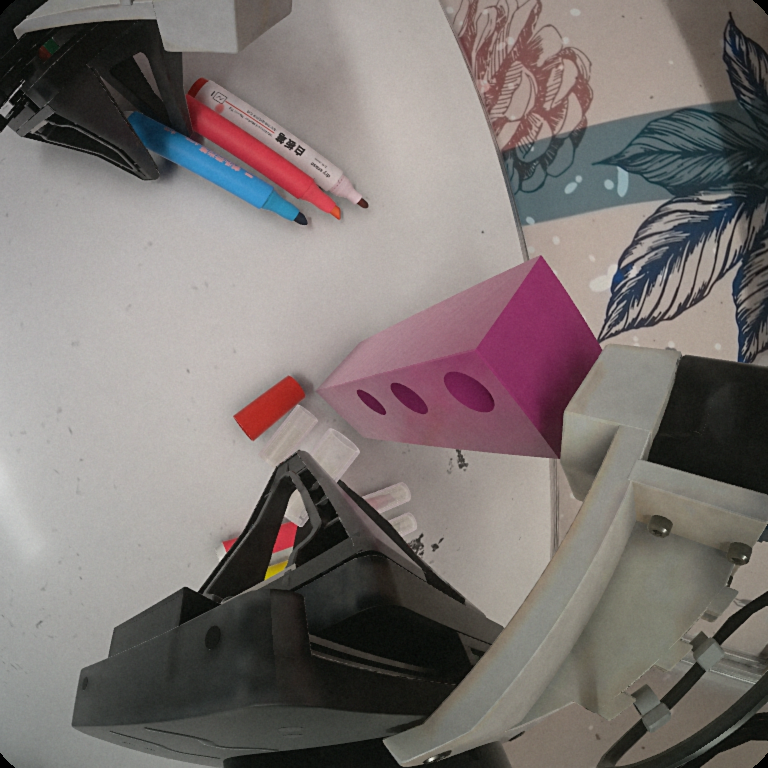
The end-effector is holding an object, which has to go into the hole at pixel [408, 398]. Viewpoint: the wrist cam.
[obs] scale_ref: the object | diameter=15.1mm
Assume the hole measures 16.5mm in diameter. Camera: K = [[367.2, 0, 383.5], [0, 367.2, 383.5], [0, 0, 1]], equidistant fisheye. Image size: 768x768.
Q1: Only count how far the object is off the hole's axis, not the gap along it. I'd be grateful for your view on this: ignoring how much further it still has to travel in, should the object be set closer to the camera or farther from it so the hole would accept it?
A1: closer
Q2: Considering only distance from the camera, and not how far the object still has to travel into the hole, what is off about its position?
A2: It is too far from the camera
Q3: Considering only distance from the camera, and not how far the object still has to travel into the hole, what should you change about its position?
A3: Move it closer to the camera
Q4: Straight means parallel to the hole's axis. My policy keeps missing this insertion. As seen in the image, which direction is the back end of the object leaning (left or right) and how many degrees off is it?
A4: Right, 1.7 degrees
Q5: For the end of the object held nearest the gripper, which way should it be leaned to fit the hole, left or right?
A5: left
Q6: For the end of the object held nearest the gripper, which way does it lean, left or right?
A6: right
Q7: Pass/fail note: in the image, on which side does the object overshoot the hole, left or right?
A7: Left
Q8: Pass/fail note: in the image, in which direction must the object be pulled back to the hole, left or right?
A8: Right
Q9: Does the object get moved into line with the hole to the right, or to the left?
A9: right
